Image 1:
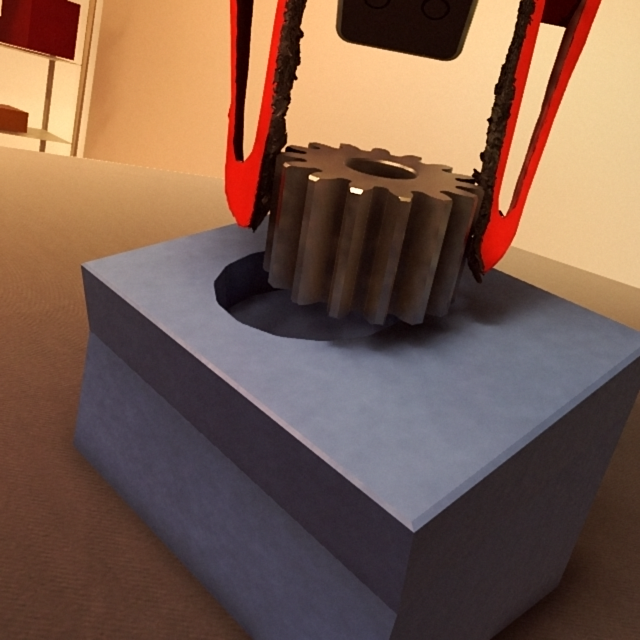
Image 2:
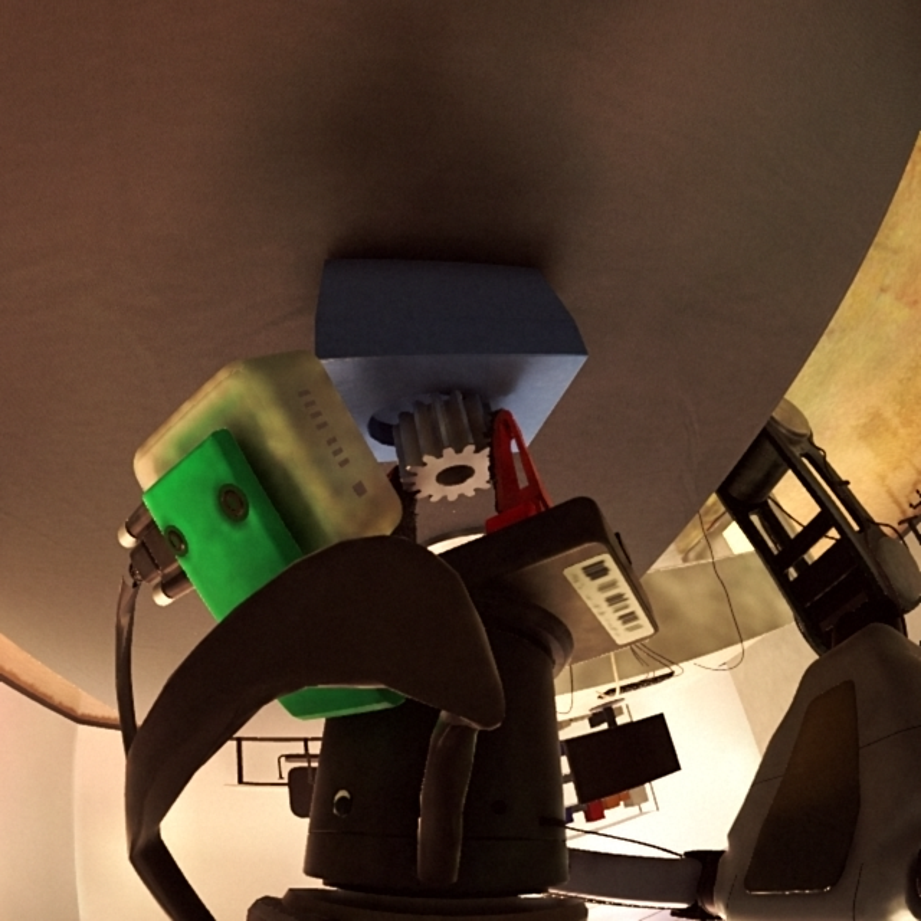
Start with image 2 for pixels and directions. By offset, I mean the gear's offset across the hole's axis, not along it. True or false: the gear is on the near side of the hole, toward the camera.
True
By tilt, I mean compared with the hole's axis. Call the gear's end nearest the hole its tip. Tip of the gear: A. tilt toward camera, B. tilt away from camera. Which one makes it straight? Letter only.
A
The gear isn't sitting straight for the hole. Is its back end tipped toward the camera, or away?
Toward
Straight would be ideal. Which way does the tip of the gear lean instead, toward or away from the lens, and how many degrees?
Away from the lens, 6°
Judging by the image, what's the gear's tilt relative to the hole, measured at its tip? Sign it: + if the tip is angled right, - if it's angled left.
-2°
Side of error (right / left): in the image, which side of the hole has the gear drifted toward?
Right
